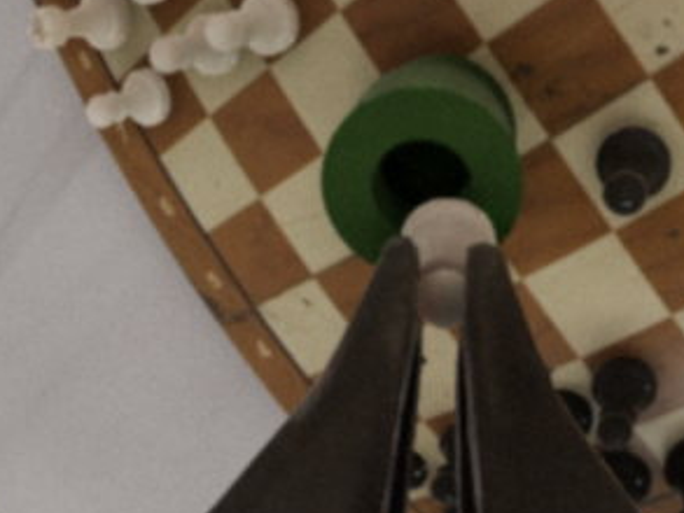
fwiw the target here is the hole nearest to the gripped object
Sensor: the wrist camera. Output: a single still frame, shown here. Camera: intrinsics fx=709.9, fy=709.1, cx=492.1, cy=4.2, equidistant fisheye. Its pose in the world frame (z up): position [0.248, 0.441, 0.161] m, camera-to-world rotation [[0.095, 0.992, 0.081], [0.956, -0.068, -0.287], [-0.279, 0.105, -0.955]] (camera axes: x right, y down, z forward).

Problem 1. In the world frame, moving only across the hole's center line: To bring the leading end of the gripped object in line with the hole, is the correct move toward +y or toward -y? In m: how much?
-y, 0.0033 m
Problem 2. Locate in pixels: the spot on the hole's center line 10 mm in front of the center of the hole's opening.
x=418, y=207
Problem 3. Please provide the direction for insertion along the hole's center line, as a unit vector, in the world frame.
[0.03, -0.33, -0.94]
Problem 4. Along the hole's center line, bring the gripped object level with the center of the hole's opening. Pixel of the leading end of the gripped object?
x=448, y=237
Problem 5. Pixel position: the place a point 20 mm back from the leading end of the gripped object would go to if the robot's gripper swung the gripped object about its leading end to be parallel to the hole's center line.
x=447, y=291
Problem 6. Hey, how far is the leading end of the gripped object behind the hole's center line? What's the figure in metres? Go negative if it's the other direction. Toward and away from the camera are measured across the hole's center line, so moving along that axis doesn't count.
+0.0085
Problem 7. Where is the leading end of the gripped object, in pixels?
x=448, y=240
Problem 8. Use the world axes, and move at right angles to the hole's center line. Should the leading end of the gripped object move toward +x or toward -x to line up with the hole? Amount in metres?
-x, 0.0093 m
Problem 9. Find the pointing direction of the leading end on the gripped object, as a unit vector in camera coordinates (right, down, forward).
[-0.04, -0.12, 0.99]
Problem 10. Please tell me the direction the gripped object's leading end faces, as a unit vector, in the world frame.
[-0.04, -0.31, -0.95]
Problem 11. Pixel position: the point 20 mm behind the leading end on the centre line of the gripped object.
x=445, y=300
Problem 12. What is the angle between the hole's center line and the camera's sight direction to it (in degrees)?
18 deg
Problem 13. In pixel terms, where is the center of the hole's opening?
x=421, y=188
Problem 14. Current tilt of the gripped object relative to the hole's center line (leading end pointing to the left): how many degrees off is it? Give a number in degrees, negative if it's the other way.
0
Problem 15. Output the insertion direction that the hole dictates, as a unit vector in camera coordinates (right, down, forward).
[-0.05, -0.05, 1.00]
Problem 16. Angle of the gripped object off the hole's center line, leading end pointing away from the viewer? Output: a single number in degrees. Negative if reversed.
-4
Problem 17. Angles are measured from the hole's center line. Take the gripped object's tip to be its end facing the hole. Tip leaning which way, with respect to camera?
Toward the camera.
